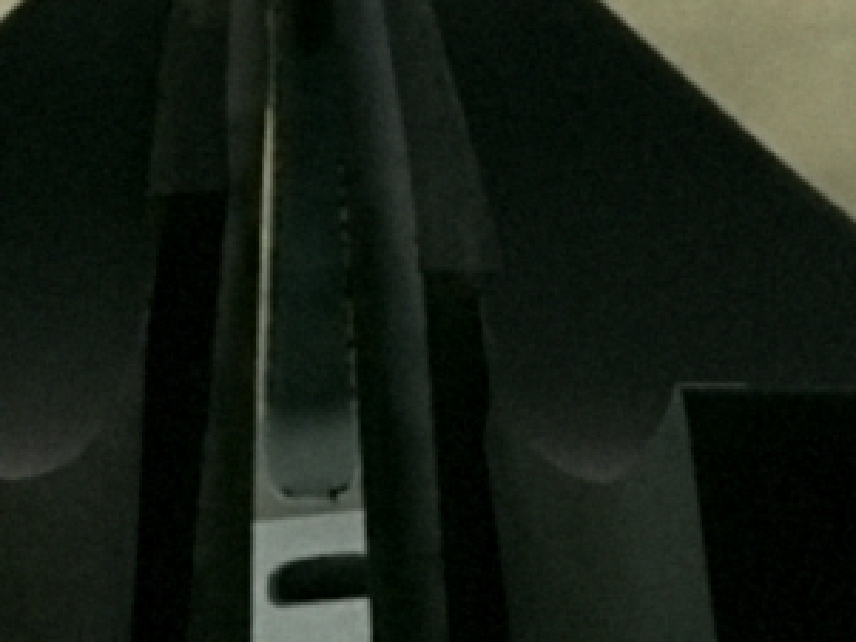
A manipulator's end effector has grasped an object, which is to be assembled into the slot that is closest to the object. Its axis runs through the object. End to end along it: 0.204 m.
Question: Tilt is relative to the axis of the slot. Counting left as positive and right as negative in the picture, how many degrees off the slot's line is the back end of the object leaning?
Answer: -17.3°
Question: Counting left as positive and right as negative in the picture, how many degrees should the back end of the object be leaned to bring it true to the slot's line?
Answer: 17.3°
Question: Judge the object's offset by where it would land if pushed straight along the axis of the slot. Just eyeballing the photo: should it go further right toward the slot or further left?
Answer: It should go further left.
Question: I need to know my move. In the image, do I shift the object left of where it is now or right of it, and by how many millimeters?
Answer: Left of it, 3.0 mm
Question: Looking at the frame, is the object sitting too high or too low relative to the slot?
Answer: Too high
